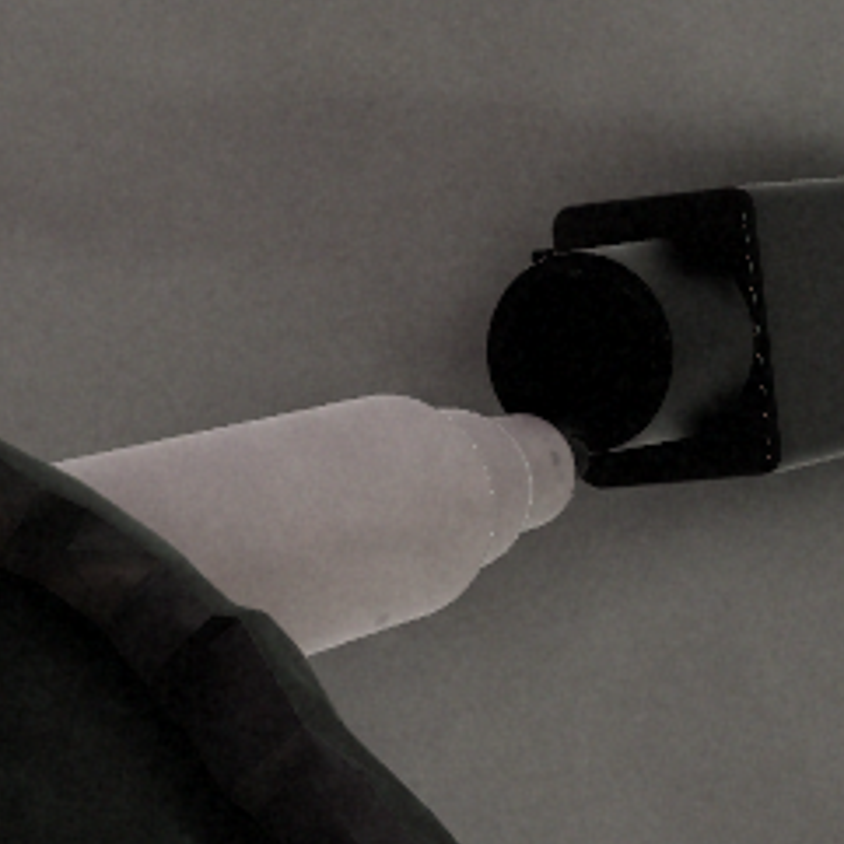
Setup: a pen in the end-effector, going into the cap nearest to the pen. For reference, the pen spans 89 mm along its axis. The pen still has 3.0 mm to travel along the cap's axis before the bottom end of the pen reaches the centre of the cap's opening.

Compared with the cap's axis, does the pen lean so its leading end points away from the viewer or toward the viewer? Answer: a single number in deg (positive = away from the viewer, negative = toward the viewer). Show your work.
Leading end at [573, 456]
30 mm back along its center line: [254, 544]
If it were straight, that would be at [251, 528]
The difference has a component of 0.1 px toward the viewer
At about 23.26 px/mm, that's 0.1 / 23.26 = 0.0 mm
Its rear end leans asin(0.0 / 30) = 0° that way
So: 0
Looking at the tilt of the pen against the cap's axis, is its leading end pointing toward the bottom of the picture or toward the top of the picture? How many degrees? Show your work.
Leading end at [573, 456]
30 mm back along its center line: [254, 544]
If it were straight, that would be at [251, 528]
The difference has a component of 16.8 px toward the bottom of the picture
At about 26.6 px/mm, that's 16.8 / 26.6 = 0.6 mm
Its rear end leans asin(0.6 / 30) = 1° that way, so its leading end points toward the top of the picture
So: up, 1°
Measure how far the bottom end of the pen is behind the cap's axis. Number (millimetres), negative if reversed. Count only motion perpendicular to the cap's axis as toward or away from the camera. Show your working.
Leading end at [573, 456], cap at [576, 353]
Gap along the axis ≈ 3.0 mm
Pushed straight in, it lands at [600, 450]
Its miss has a component of 4.2 px toward the viewer
Scale that way ≈ 20.28 px/mm
Offset = 4.2 / 20.28 = 0.2 mm
So: -0.2
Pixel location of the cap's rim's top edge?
[561, 272]
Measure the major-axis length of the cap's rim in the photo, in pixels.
165 px
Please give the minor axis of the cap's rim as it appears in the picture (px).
149 px
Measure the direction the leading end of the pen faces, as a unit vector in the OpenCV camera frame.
[0.42, -0.07, 0.90]
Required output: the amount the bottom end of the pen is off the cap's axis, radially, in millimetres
4.5 mm
